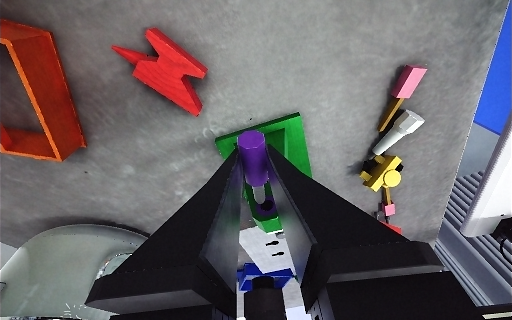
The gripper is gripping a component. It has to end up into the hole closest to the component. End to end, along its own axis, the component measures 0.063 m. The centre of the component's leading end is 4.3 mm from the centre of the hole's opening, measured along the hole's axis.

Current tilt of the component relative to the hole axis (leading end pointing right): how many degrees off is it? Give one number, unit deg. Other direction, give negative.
-9

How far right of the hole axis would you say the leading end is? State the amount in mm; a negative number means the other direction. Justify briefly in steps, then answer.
Leading end at (260, 200), hole at (267, 205)
Gap along the axis ≈ 4.3 mm
Pushed straight in, it lands at (262, 204)
Its miss has a component of 3.7 px left
Scale that way ≈ 1.31 px/mm
Offset = 3.7 / 1.31 = 2.8 mm
Answer: -2.8

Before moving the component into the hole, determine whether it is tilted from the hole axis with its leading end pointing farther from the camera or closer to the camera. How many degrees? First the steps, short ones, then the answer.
If it were straight, the component would be seen about 42° from end-on
It's seen about 30° from end-on
Its rear end leans 42 - 30 = 12° closer to the camera, so its leading end points farther from the camera
Answer: Farther, 12 deg
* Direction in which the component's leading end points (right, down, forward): [0.10, 0.67, 0.74]
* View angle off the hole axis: 40 deg
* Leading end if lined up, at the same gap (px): (265, 202)
